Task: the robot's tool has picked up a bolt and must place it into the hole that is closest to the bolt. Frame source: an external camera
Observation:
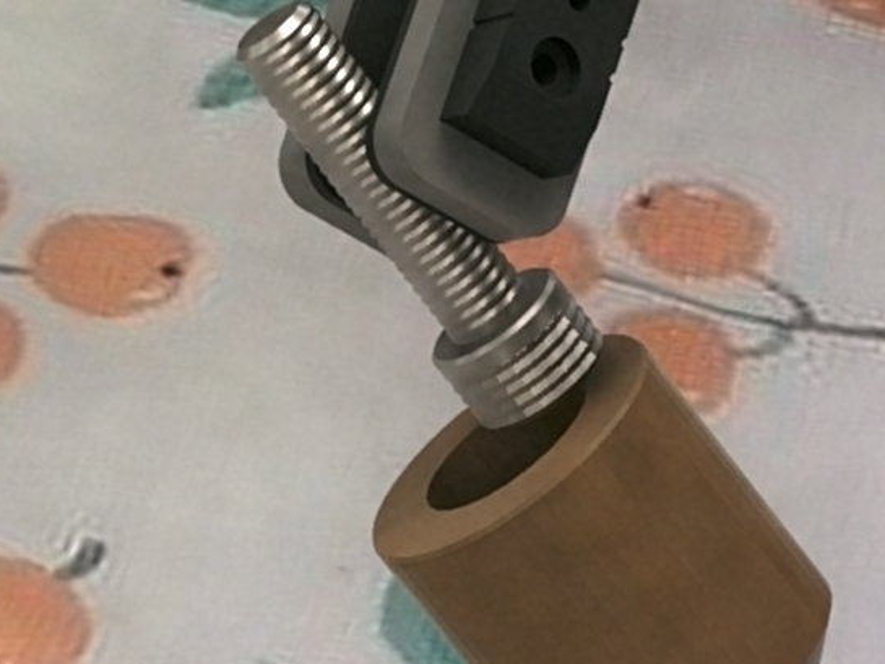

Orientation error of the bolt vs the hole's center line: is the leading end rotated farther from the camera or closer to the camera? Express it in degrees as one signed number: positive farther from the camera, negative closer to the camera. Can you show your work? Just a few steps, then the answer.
Leading end at (545, 384)
30 mm back along its center line: (379, 169)
If it were straight, that would be at (376, 169)
The difference has a component of 1.2 px closer to the camera
At about 2.63 px/mm, that's 1.2 / 2.63 = 0.5 mm
Its rear end leans asin(0.5 / 30) = 1° that way, so its leading end points farther from the camera
=> 1

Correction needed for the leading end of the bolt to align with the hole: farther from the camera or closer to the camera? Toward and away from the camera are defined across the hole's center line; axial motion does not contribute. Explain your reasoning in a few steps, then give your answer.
Leading end at (545, 384), hole at (505, 444)
Gap along the axis ≈ 1.5 mm
Pushed straight in, it lands at (553, 395)
Its miss has a component of 8.8 px farther from the camera
Scale that way ≈ 3.13 px/mm
Offset = 8.8 / 3.13 = 2.8 mm
=> Closer

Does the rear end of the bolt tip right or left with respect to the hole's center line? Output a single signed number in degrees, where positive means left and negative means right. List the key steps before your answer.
Leading end at (545, 384)
30 mm back along its center line: (379, 169)
If it were straight, that would be at (376, 169)
The difference has a component of 2.7 px right
At about 9.66 px/mm, that's 2.7 / 9.66 = 0.3 mm
Its rear end leans asin(0.3 / 30) = 1° that way, so its leading end points left
=> -1

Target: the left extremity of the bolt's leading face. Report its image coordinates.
(485, 431)

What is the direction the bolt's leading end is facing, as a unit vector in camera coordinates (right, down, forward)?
[0.59, 0.74, 0.30]

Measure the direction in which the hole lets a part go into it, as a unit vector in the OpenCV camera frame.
[0.60, 0.74, 0.29]
